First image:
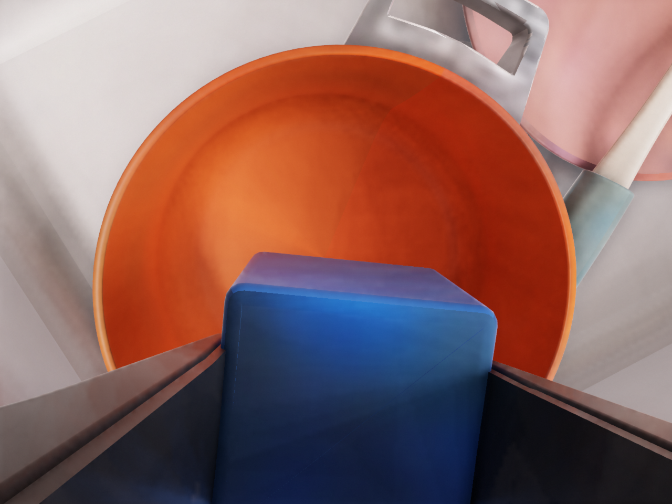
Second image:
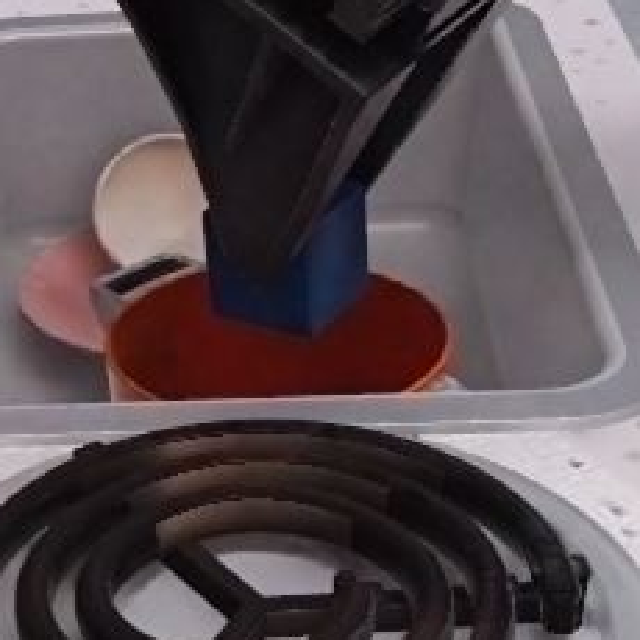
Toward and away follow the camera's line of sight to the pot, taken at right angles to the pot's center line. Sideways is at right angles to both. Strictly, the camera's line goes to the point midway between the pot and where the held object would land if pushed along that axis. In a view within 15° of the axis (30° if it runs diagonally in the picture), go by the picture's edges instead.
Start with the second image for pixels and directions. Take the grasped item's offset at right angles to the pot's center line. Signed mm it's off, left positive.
-3.5 mm

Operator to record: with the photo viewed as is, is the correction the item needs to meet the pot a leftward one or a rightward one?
Leftward

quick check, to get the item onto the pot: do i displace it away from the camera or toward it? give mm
away from the camera, 4.8 mm

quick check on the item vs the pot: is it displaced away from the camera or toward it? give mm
toward the camera, 4.8 mm

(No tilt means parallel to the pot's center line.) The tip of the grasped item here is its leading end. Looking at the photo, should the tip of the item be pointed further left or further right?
It should be pointed further left.

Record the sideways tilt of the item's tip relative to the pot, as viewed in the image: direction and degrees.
Right, 3°

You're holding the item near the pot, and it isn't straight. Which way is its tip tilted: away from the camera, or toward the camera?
away

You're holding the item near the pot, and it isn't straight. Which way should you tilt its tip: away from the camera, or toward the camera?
toward
